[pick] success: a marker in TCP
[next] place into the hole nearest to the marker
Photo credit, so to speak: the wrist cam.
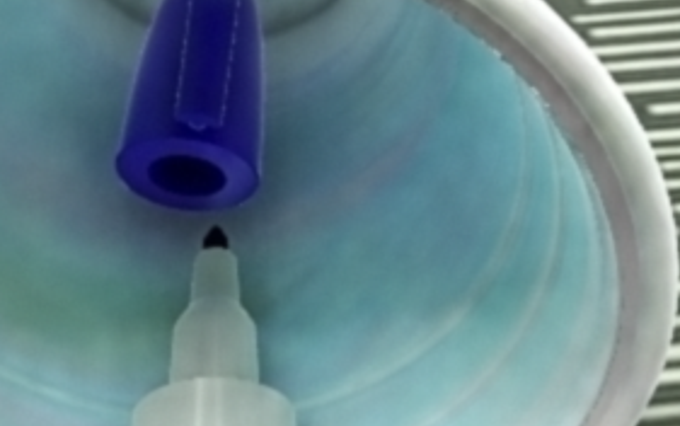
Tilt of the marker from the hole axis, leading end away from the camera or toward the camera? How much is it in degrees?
10 deg away

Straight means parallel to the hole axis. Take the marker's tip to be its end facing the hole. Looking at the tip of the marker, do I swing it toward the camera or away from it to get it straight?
Toward

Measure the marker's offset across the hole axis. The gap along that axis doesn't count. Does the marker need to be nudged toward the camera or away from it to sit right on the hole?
Toward it

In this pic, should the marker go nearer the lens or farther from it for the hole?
Nearer

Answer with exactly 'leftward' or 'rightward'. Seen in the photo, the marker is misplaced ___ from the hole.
rightward
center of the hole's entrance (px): (187, 175)
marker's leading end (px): (215, 226)
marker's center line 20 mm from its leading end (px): (215, 316)
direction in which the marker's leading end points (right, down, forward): [0.03, -0.67, 0.74]
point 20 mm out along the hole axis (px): (174, 275)
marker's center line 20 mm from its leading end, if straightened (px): (204, 332)
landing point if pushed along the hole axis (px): (219, 191)
